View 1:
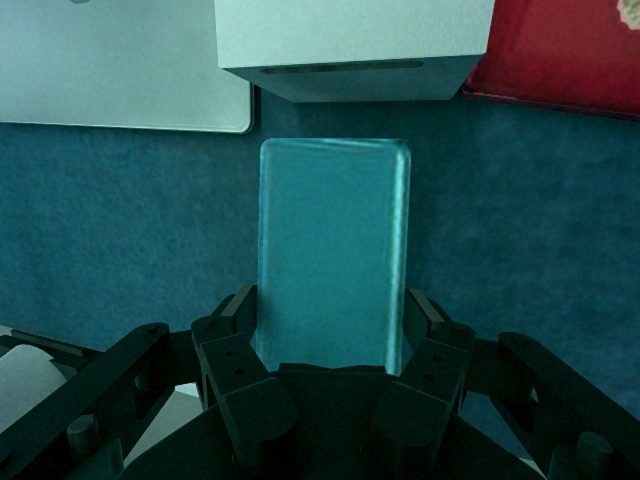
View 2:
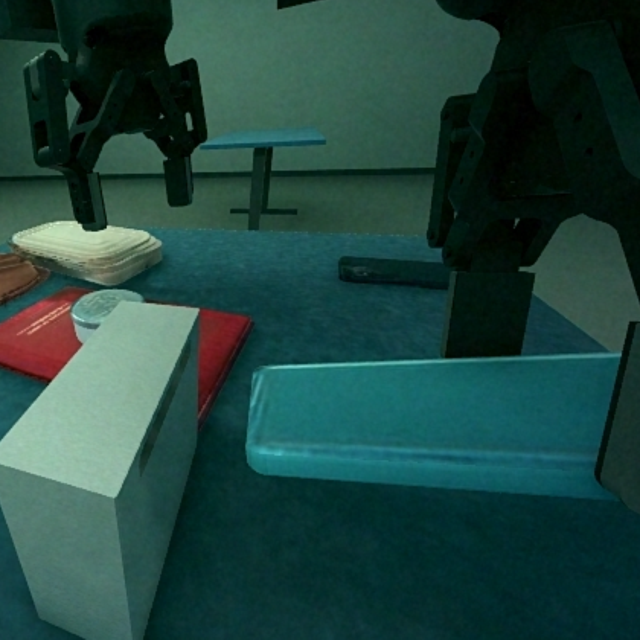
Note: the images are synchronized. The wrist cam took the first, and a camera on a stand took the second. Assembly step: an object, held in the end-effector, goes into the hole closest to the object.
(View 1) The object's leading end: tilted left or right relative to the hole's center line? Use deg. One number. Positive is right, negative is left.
-2

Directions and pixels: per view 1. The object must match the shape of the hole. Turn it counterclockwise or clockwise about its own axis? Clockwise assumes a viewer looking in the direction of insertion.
Counterclockwise

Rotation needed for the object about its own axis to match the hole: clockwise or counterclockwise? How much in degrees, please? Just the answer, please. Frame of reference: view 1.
15 degrees counterclockwise

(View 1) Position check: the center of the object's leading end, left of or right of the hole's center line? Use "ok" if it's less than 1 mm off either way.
ok

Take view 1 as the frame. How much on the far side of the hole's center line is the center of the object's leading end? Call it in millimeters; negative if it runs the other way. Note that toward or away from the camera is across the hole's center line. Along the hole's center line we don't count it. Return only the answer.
0.2

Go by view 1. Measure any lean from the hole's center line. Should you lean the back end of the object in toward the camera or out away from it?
away

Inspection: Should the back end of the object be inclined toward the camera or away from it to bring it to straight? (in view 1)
The back end should be inclined 12° away from the camera.
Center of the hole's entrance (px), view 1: x=336, y=68
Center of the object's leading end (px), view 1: x=333, y=138
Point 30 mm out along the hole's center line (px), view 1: x=333, y=137
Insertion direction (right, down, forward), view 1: [0.03, -0.96, -0.28]
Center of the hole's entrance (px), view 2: x=170, y=394
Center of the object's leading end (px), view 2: x=248, y=409
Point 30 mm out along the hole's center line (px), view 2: x=247, y=409
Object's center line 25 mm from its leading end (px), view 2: x=322, y=407
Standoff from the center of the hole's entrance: 30.3 mm
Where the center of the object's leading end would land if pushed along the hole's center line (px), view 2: x=170, y=394
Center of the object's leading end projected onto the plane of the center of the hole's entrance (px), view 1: x=336, y=68

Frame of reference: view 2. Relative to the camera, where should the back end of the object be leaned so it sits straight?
Away from the camera

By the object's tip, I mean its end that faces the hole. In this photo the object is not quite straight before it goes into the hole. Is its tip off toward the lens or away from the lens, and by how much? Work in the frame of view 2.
Away from the lens, 3°
